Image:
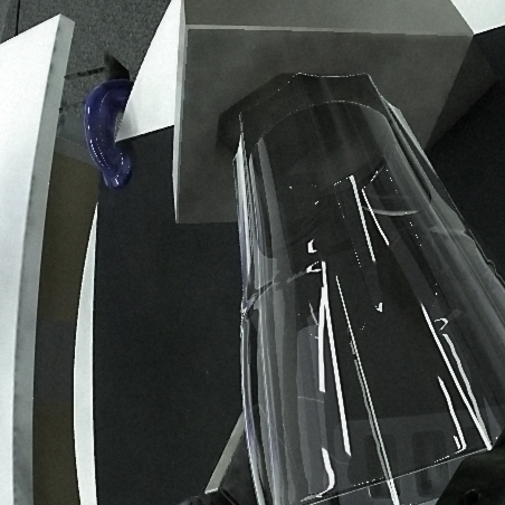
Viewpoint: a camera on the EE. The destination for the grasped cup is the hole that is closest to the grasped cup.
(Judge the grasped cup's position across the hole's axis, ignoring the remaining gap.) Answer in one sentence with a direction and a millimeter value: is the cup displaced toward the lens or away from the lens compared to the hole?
It is displaced 7.0 mm toward the lens.

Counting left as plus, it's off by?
-5.4 mm
